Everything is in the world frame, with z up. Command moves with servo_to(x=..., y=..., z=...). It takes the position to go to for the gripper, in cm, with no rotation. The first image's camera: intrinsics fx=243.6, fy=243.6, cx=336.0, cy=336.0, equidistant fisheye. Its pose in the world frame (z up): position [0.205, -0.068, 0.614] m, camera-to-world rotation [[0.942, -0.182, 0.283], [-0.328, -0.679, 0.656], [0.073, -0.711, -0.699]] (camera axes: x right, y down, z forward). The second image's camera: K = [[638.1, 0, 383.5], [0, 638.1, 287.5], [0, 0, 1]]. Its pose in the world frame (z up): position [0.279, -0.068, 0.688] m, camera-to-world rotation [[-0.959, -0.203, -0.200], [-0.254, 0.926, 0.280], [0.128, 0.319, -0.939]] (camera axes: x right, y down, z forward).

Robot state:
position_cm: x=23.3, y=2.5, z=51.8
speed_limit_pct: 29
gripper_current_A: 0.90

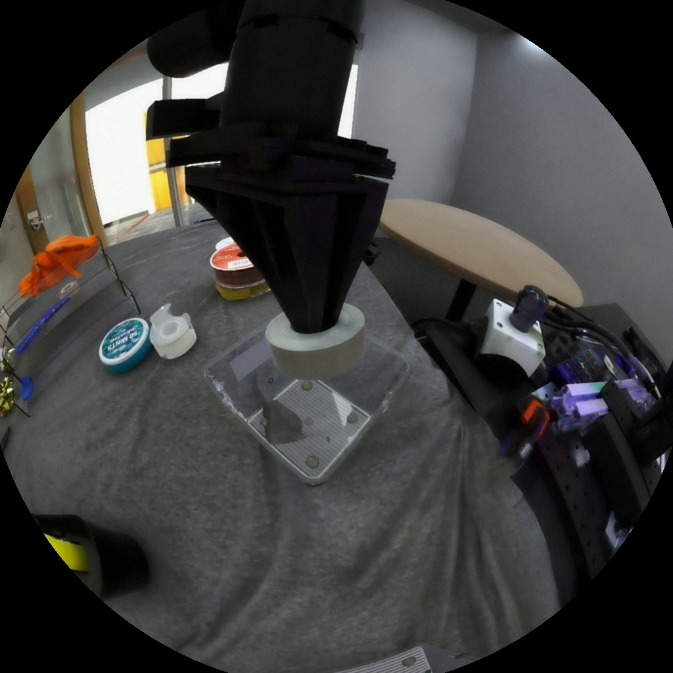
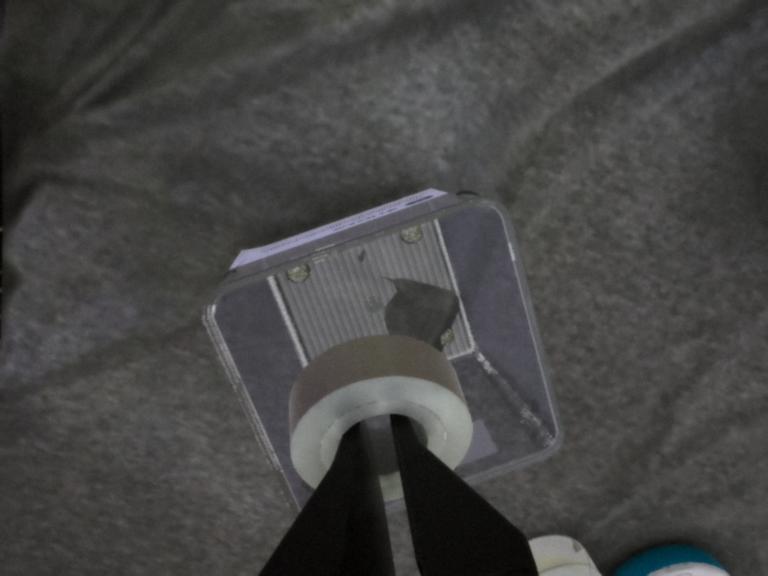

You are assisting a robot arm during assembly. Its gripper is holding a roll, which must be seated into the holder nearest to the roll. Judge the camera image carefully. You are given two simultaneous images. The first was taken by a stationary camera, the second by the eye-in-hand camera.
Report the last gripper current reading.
0.90 A
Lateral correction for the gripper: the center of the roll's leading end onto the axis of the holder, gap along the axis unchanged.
servo_to(x=22.5, y=2.2, z=51.8)
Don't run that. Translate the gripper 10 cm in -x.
servo_to(x=13.3, y=2.5, z=51.8)
